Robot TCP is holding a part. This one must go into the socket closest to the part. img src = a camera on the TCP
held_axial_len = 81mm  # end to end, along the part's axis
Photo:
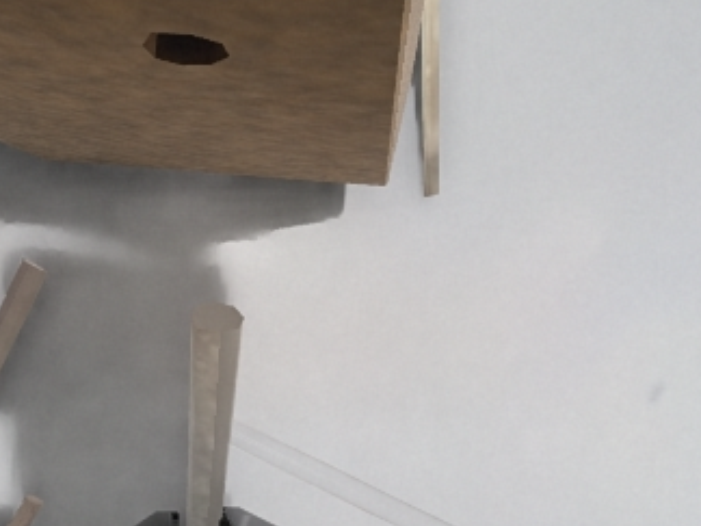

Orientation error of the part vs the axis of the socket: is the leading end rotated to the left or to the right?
left
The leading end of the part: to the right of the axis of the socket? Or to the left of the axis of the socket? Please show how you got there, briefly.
Leading end at [217, 316], socket at [185, 50]
Gap along the axis ≈ 23.9 mm
Pushed straight in, it lands at [247, 91]
Its miss has a component of 66.7 px to the right
Scale that way ≈ 9.82 px/mm
Offset = 66.7 / 9.82 = 6.8 mm
Final answer: right
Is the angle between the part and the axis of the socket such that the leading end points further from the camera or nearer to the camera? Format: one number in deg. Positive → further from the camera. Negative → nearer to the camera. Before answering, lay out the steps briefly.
If it were straight, the part would be seen about 94° from end-on
It's seen about 123° from end-on
Its tail end leans 123 - 94 = 29° further from the camera, so its leading end points nearer to the camera
Final answer: -29
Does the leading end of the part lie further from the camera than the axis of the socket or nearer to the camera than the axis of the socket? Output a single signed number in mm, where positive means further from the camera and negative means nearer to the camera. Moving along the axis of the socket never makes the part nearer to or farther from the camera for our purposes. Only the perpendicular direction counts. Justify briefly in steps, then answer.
Leading end at [217, 316], socket at [185, 50]
Gap along the axis ≈ 23.9 mm
Pushed straight in, it lands at [247, 91]
Its miss has a component of 32.1 px further from the camera
Scale that way ≈ 3.22 px/mm
Offset = 32.1 / 3.22 = 10.0 mm
Final answer: 10.0
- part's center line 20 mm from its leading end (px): [209, 431]
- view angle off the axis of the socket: 74°
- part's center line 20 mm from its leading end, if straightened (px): [196, 467]
